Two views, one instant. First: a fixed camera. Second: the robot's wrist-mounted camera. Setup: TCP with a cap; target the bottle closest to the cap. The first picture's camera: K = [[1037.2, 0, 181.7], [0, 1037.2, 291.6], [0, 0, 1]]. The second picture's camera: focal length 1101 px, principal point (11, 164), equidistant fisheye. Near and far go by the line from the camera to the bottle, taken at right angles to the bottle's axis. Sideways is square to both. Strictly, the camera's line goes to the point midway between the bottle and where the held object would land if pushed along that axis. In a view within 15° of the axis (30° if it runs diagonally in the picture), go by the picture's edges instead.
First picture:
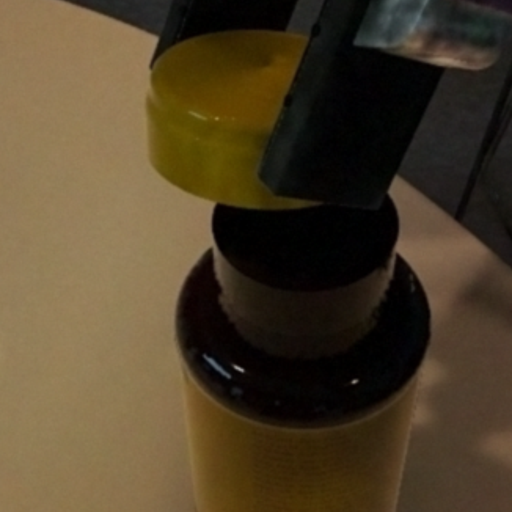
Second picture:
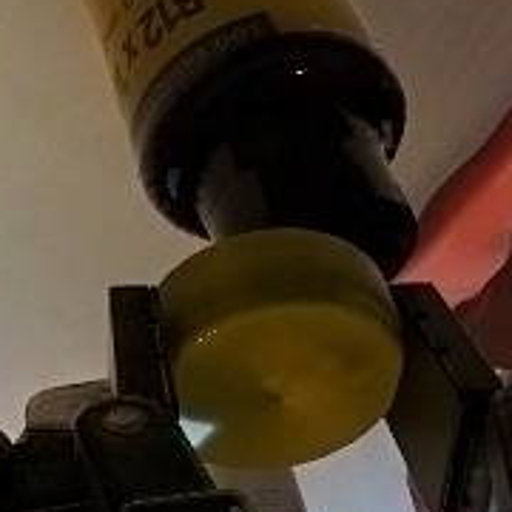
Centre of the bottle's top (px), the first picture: (304, 220)
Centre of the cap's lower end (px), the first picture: (258, 149)
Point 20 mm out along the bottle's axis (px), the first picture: (307, 133)
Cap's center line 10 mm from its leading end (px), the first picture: (263, 97)
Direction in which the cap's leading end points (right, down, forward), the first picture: [-0.04, 0.80, 0.60]
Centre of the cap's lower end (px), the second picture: (265, 325)
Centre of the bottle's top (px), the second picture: (326, 264)
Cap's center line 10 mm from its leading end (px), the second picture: (275, 372)
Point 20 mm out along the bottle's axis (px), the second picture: (367, 366)
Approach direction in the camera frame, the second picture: [-0.15, -0.73, 0.67]
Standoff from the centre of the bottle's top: 7.9 mm
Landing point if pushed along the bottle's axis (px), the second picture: (252, 285)
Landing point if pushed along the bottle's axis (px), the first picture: (259, 181)
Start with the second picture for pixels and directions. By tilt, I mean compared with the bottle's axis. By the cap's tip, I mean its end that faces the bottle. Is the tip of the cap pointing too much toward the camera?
No
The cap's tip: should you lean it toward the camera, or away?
toward
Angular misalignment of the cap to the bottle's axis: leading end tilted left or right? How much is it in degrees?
4° right
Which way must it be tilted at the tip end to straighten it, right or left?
left
